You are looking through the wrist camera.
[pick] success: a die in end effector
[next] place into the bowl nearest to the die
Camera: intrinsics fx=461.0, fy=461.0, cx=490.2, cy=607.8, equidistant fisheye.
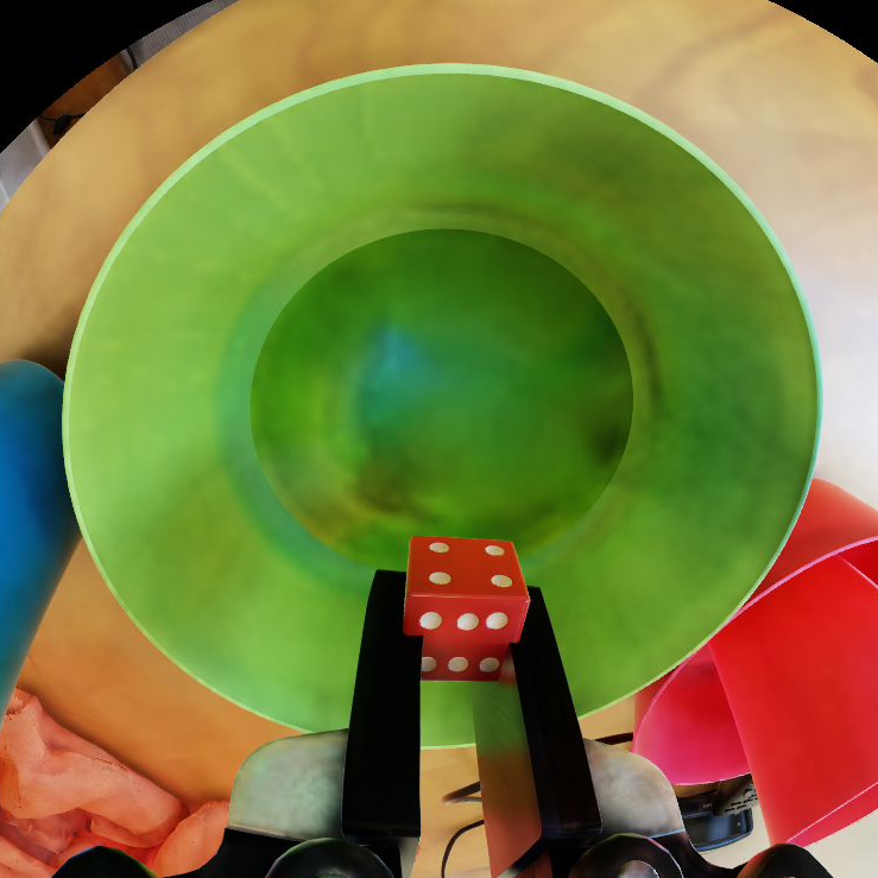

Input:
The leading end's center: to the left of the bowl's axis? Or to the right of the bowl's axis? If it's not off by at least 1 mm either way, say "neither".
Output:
neither

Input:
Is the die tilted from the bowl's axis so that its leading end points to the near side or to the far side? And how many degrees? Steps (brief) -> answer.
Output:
If it were straight, the die would be seen about 41° from end-on
It's seen about 33° from end-on
Its back end leans 41 - 33 = 8° to the near side, so its leading end points to the far side
Final answer: far side, 8°

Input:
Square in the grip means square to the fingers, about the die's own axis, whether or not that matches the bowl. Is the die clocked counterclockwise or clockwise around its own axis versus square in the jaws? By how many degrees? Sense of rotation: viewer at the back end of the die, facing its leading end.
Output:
counterclockwise, 4°

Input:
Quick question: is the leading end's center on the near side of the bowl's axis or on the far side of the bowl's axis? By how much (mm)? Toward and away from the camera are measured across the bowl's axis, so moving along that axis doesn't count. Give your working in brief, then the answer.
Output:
Leading end at (456, 578), bowl at (449, 535)
Gap along the axis ≈ 1.0 mm
Pushed straight in, it lands at (455, 574)
Its miss has a component of 39.3 px to the far side
Scale that way ≈ 5.49 px/mm
Offset = 39.3 / 5.49 = 7.2 mm
Final answer: far side, 7.2 mm

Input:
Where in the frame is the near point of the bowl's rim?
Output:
(421, 72)

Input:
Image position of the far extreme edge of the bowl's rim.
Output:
(470, 743)

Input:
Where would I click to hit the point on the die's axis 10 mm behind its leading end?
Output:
(462, 620)

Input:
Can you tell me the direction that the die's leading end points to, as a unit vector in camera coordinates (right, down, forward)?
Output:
[-0.14, -0.60, 0.79]
